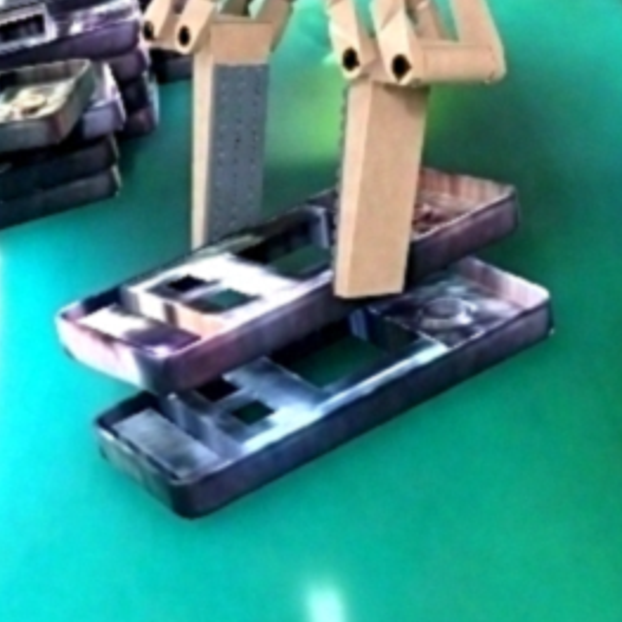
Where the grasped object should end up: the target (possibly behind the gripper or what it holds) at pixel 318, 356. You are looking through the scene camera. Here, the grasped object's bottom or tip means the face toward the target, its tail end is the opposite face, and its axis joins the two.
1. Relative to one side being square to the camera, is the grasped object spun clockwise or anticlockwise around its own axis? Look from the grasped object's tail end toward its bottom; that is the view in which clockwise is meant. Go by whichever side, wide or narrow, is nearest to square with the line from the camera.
Anticlockwise
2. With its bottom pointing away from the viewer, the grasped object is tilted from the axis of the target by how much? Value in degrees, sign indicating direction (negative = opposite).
-4
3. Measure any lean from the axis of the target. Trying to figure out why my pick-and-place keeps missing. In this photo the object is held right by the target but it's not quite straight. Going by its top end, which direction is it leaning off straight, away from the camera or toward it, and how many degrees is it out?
Away from the camera, 4°
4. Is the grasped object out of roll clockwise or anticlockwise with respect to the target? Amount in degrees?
Anticlockwise, 7°
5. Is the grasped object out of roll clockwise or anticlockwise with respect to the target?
Anticlockwise
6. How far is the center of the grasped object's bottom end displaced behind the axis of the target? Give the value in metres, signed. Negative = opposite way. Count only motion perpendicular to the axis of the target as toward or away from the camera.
-0.0014
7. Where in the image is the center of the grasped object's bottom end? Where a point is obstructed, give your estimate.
(295, 290)
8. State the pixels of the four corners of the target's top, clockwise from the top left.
(80, 418), (439, 242), (561, 293), (176, 491)
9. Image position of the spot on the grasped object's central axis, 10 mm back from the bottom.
(289, 257)
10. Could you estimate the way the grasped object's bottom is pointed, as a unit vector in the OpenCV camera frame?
[0.22, 0.91, 0.36]
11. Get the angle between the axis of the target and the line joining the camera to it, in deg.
61°
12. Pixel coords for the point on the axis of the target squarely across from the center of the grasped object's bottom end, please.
(302, 286)
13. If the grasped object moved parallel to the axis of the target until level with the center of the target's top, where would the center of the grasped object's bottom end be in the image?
(311, 360)
